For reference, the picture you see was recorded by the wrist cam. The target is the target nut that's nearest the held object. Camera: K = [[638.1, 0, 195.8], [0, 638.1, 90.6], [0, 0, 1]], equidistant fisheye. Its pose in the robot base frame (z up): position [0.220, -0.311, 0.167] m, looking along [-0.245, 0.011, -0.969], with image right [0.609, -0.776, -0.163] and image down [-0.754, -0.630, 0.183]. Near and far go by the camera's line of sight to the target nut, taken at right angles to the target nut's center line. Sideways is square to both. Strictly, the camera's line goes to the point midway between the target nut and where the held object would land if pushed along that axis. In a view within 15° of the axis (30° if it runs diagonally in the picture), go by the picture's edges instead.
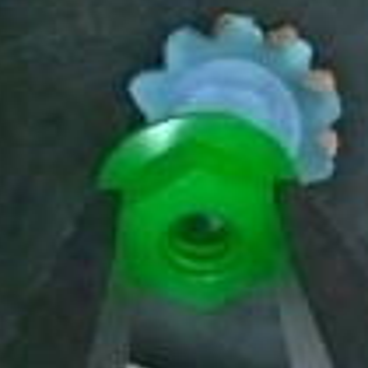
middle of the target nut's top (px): (224, 140)
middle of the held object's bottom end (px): (198, 200)
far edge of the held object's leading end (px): (160, 270)
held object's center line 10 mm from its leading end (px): (201, 237)
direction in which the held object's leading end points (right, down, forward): [-0.03, -0.44, 0.90]
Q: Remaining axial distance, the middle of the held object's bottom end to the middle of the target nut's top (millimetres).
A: Unclear at this size: about 26 to 41 mm. A closer look would settle it.
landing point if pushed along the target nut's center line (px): (225, 142)
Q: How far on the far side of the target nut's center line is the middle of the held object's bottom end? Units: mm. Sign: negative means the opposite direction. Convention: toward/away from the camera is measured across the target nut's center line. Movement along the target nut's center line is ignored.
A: 0.4
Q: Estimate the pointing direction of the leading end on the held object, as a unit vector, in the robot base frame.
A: [0.09, 0.31, -0.95]
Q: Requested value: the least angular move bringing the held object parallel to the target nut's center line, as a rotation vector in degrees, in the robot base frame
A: [-18, 5, 0]
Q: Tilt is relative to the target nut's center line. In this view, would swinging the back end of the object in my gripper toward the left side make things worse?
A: No
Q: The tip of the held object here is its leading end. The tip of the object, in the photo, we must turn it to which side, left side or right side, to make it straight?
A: right
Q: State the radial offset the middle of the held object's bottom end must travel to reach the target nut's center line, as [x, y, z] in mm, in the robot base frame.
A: [0.3, 0.5, 0.0]
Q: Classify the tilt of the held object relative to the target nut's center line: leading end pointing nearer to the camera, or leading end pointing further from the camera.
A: nearer
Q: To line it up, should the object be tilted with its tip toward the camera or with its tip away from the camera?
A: Tilt it 10° with its tip away from the camera.
